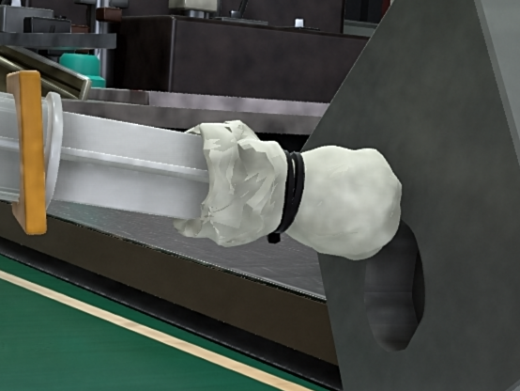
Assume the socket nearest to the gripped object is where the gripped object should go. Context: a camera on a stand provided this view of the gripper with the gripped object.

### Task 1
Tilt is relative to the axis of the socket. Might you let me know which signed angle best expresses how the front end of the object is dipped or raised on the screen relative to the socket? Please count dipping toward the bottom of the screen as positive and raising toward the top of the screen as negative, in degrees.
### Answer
+7°
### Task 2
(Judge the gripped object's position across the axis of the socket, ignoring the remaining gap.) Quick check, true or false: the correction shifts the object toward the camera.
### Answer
False
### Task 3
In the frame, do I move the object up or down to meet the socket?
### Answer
down
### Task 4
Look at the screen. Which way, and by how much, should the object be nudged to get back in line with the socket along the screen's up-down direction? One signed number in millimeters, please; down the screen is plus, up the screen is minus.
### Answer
+13.4 mm
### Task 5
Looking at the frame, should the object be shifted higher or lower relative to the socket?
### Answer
Lower
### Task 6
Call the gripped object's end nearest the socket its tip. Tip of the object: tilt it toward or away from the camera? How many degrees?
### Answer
Away, 3°
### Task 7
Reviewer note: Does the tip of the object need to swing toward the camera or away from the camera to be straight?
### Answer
The tip needs to swing 3° away from the camera.
